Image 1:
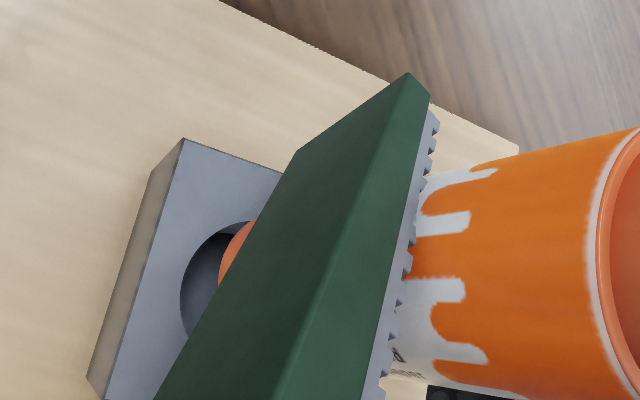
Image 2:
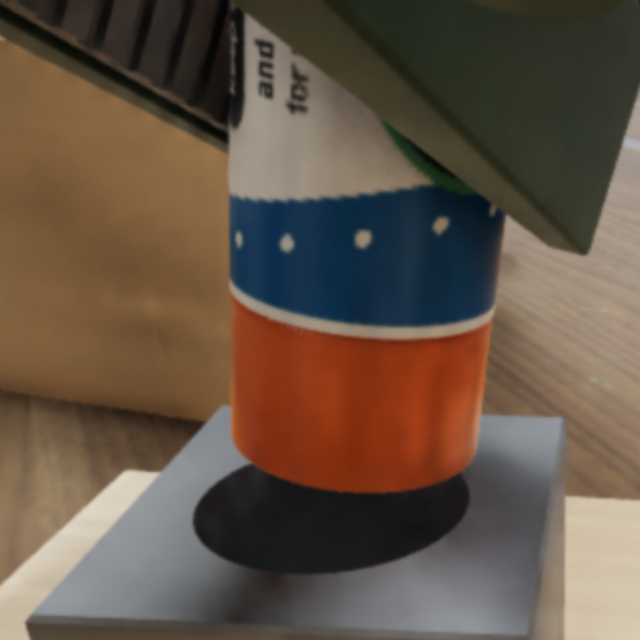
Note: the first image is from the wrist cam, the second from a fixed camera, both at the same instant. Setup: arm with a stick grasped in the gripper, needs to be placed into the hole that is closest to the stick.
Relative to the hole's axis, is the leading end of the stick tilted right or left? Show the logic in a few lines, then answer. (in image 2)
Leading end at [357, 438]
30 mm back along its center line: [373, 170]
If it were straight, that would be at [330, 168]
The difference has a component of 42.3 px right
At about 10.14 px/mm, that's 42.3 / 10.14 = 4.2 mm
Its tail end leans asin(4.2 / 30) = 8° that way, so its leading end points left
So: left
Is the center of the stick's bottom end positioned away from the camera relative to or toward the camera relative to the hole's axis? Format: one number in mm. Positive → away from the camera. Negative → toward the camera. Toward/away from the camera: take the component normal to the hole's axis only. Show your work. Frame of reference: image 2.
Image 2: leading end at [357, 438], hole at [335, 500]
Image 1: leading end at [284, 283], hole at [258, 298]
Let g be the gap along the axis, d the offset away from image 2's camera, and s the offset to the right in image 2
s ≈ 3.2 mm
In image 2 it looks 6.9 mm out along the axis: 0.88 g + 0.47 d - 0.01 s = 6.9
In image 1 it looks -2.8 mm across the axis (down is positive): -1.0 d - 0.04 s = -2.8
Solving: g = 6.5 mm, d = 2.7 mm
So: 2.7
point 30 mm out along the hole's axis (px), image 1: [318, 298]
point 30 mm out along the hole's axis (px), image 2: [305, 239]
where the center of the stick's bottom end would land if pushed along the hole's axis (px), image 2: [362, 487]
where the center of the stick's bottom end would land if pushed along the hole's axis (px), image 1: [273, 284]
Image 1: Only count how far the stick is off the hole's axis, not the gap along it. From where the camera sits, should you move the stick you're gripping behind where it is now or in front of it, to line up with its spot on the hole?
In front
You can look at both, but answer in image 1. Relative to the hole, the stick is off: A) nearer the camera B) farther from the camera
B
